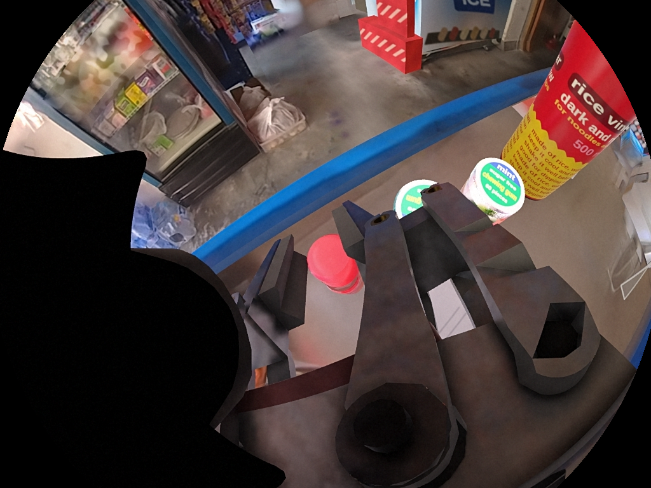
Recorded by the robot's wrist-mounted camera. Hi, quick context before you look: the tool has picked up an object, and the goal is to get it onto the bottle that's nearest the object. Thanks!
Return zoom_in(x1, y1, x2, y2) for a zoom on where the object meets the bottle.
zoom_in(290, 210, 390, 310)
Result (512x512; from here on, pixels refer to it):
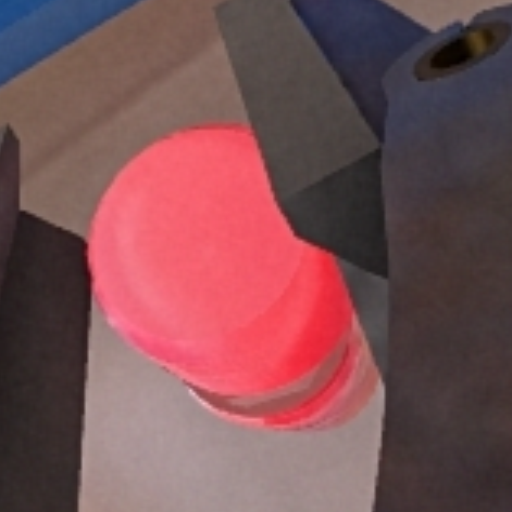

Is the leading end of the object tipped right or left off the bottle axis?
right

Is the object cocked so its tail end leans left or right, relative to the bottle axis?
left

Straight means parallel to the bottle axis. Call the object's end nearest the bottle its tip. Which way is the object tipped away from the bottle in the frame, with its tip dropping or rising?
dropping

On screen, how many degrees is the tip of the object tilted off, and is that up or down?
9.0°, down

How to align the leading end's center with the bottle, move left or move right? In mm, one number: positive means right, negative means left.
-2

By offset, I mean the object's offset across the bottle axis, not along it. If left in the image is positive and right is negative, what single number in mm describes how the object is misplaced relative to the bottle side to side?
-2 mm

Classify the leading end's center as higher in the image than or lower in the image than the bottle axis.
higher

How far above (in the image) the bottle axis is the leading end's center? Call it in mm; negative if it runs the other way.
3

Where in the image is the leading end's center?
(247, 282)

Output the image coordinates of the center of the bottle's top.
(233, 308)

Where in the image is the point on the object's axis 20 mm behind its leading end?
(195, 229)

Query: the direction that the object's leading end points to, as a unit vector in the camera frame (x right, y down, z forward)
[0.33, 0.37, 0.87]

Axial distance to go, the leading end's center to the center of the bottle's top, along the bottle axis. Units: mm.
Hard to tell when looking along the axis: about 0 to 13 mm. A side view would help.

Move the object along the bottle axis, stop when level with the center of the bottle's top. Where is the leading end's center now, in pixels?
(251, 286)
